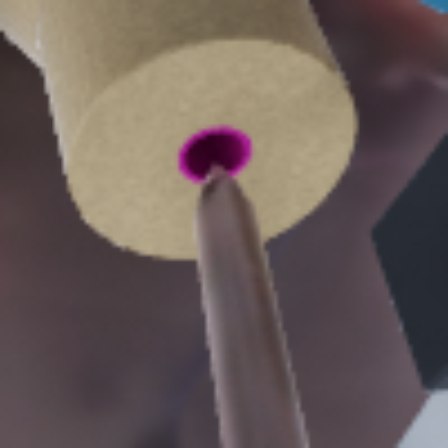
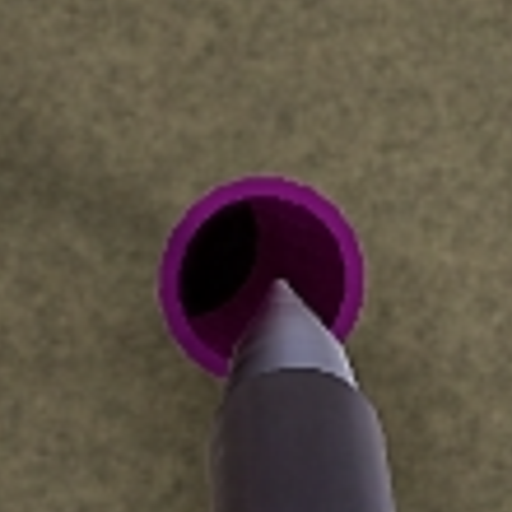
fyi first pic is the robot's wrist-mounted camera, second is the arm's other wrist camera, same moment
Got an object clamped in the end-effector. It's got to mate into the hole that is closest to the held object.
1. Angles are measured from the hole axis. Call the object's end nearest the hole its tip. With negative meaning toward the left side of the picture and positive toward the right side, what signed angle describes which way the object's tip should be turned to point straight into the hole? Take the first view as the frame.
-3°
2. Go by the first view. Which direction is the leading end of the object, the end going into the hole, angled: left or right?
right
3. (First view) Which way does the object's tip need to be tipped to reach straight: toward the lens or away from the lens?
Toward the lens, by 21°.
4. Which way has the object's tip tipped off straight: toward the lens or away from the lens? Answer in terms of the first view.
Away from the lens, by 21°.
